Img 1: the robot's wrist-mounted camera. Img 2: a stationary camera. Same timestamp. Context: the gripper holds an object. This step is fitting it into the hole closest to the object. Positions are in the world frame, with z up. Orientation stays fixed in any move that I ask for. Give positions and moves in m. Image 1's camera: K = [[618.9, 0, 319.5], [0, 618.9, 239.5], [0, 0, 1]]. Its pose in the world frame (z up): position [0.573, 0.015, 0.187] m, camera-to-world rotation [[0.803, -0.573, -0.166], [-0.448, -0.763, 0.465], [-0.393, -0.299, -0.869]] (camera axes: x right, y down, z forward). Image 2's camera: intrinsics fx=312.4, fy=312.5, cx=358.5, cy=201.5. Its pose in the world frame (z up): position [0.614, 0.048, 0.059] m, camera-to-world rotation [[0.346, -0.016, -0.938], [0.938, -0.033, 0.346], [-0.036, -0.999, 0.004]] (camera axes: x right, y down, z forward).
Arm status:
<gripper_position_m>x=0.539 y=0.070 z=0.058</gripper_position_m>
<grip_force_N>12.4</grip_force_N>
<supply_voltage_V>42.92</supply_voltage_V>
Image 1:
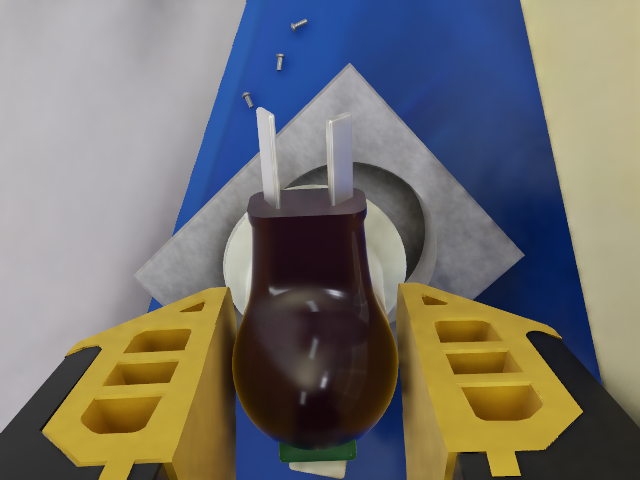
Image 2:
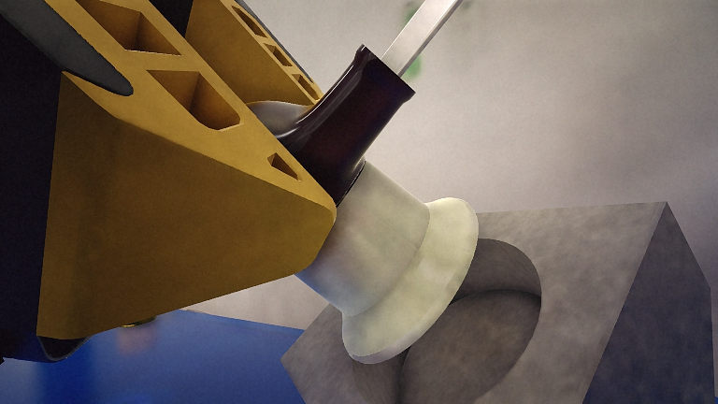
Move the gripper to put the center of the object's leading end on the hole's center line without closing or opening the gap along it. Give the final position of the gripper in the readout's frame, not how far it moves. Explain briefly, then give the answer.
Now at x=0.539 y=0.070 z=0.058
Move by x=0.009 y=-0.002 z=-0.002
x: 0.539 + 0.009 = 0.548
y: 0.070 - 0.002 = 0.068
z: 0.058 - 0.002 = 0.056
Answer: x=0.548 y=0.068 z=0.056
